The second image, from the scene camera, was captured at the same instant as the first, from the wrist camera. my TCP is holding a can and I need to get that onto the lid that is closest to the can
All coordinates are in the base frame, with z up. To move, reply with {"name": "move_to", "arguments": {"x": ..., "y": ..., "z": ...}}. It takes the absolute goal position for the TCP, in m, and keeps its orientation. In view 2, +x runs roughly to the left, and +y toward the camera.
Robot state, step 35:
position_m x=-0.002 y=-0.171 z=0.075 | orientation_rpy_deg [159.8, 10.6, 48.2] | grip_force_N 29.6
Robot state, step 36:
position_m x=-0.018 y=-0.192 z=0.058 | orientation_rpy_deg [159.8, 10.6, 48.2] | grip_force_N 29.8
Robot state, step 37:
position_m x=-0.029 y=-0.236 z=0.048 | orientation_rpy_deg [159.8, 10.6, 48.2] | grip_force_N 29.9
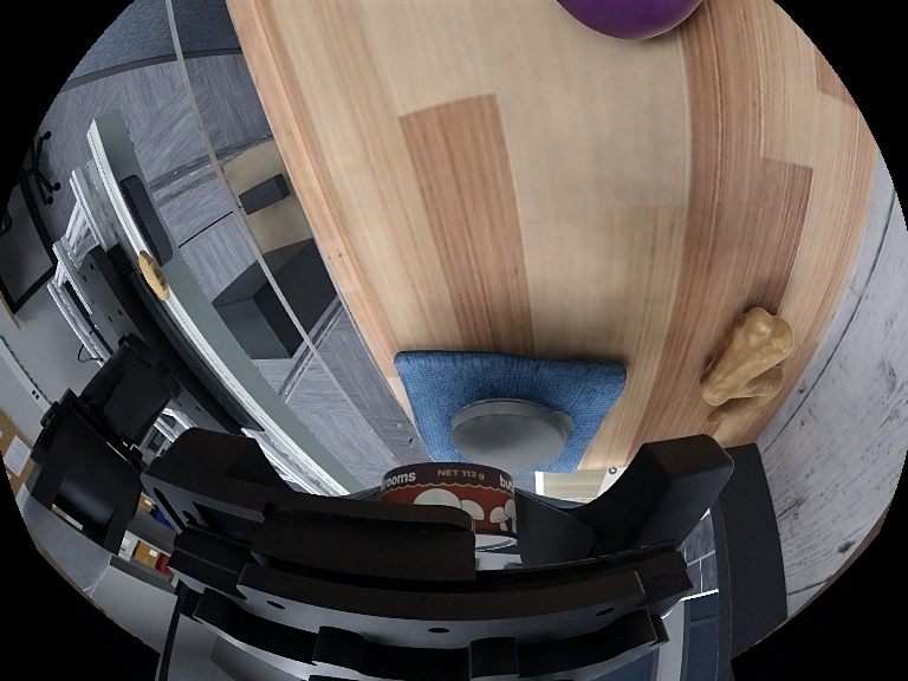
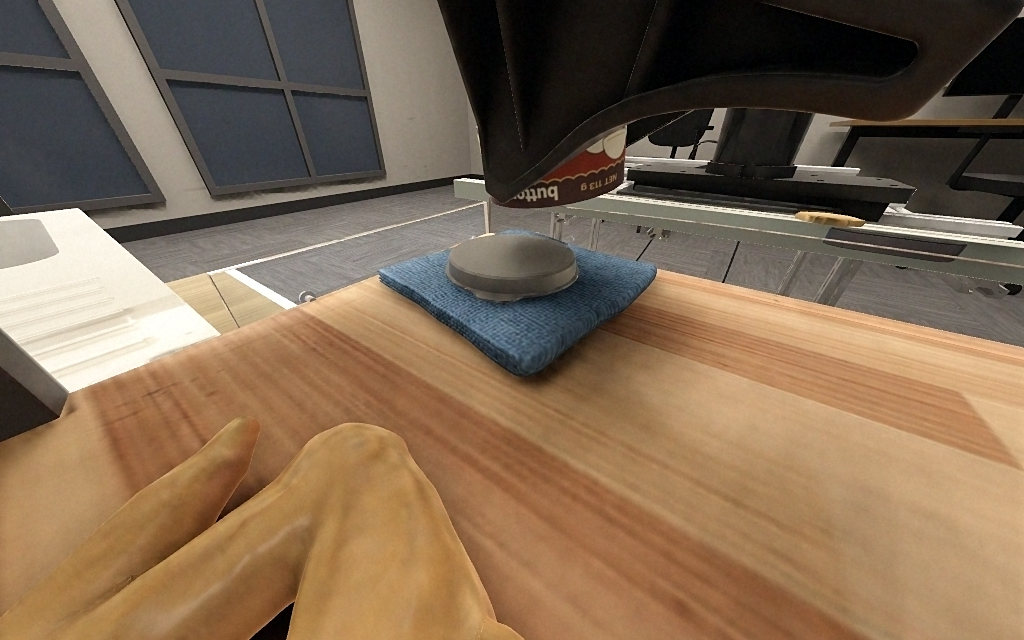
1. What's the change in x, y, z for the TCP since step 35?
x=-0.027 y=-0.065 z=-0.027
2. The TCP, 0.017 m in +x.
{"name": "move_to", "arguments": {"x": -0.012, "y": -0.236, "z": 0.048}}
